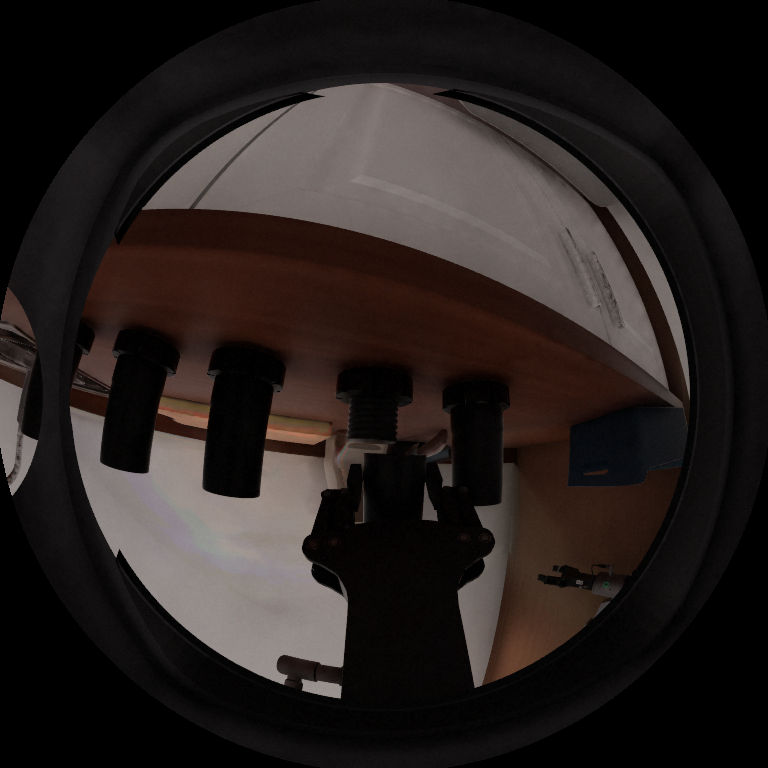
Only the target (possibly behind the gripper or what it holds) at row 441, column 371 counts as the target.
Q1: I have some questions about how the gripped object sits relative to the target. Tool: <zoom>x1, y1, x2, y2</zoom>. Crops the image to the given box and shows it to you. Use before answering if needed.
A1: <zoom>300, 370, 490, 560</zoom>
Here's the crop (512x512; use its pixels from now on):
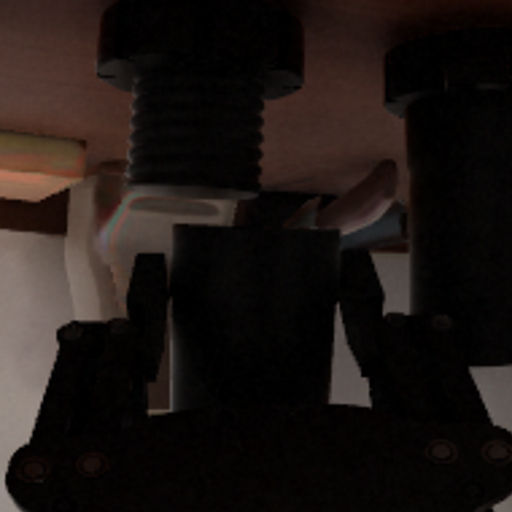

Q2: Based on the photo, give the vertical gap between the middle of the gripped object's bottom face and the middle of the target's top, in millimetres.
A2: 8.0 mm

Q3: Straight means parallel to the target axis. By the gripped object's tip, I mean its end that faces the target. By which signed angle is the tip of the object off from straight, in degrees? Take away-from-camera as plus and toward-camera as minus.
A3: -3°

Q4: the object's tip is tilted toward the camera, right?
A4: yes

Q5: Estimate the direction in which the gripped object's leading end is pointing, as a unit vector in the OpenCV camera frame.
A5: [0.04, -0.97, 0.25]

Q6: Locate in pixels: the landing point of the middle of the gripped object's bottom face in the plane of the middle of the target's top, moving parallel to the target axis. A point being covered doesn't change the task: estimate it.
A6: (257, 196)

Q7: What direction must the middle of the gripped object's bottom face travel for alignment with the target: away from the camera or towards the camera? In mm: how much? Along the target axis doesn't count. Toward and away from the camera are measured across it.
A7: Can't tell exactly from this view: somewhere between 23.0 mm towards and 4.0 mm away. A closer look or another angle would help.

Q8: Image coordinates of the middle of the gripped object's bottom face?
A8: (256, 226)

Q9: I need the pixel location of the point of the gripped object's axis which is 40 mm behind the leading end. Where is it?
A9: (250, 378)

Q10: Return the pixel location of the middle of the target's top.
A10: (191, 193)
